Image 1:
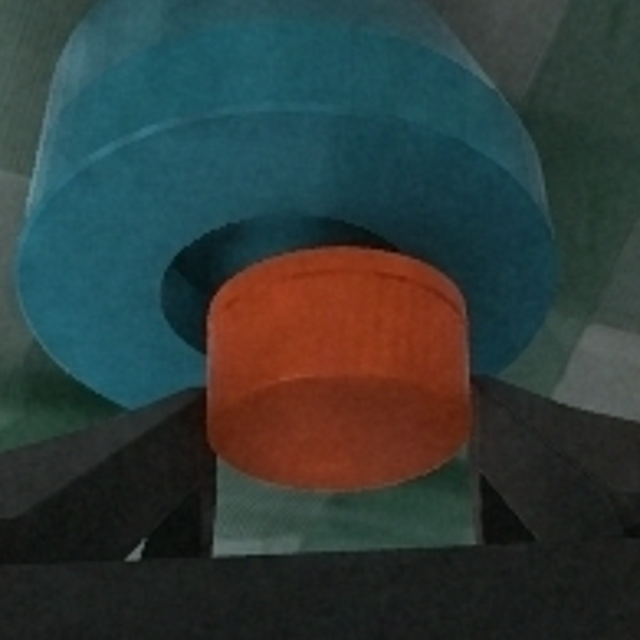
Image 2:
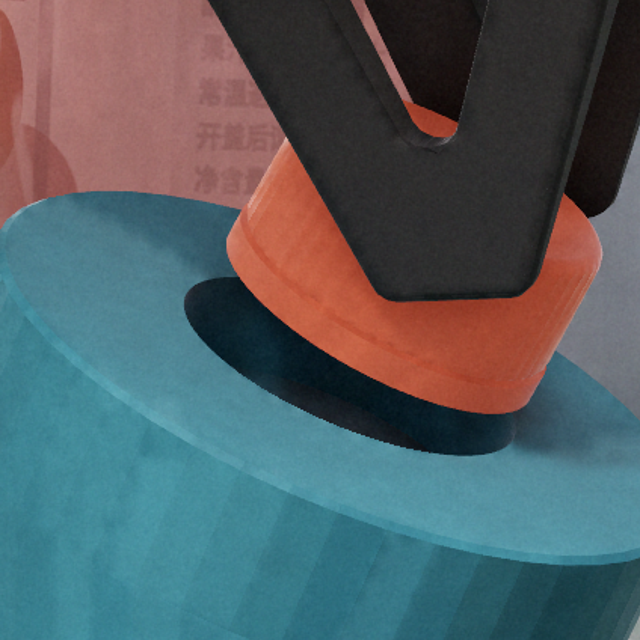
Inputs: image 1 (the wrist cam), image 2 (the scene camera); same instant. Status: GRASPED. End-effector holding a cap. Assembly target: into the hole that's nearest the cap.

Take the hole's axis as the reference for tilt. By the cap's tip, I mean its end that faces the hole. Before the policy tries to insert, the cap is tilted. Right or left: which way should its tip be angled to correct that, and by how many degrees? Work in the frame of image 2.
Right, 5.1 degrees
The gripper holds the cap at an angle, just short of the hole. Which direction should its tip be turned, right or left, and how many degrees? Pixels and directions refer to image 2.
Right, 5.1 degrees
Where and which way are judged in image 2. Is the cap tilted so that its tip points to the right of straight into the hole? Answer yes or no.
no
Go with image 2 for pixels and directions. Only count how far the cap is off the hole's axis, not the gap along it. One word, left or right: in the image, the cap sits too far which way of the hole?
right
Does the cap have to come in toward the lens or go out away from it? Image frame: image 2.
in
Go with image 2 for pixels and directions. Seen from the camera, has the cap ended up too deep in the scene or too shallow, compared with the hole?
Too deep
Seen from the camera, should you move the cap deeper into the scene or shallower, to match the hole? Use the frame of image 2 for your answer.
Shallower
